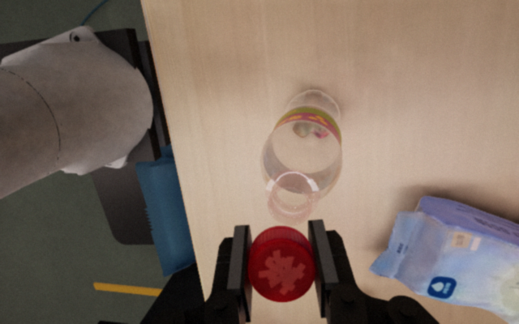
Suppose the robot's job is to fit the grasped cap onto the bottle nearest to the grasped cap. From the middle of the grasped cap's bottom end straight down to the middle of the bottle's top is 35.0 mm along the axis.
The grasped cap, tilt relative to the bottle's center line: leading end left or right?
left

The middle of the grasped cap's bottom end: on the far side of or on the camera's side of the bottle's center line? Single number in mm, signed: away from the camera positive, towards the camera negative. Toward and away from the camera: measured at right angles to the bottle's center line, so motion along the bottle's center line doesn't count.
6.9

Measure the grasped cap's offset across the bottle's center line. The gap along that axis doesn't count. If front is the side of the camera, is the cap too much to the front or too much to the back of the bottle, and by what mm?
Too much to the back, 6.9 mm.

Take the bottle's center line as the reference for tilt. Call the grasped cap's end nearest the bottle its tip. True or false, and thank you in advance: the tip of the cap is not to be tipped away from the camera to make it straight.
True

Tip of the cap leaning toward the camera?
No

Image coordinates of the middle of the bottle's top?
[289, 206]

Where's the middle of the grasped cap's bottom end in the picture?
[281, 255]

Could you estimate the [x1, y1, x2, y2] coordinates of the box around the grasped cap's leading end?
[249, 225, 312, 285]

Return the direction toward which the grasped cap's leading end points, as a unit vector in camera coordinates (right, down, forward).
[0.05, -0.13, 0.99]

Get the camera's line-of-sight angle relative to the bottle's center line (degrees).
29°

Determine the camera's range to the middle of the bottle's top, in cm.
18.3 cm

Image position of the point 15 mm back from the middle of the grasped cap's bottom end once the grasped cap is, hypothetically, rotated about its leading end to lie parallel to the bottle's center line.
[276, 277]

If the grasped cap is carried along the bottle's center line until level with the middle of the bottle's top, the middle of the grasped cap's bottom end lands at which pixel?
[289, 217]

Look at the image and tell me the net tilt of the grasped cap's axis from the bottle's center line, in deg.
16°
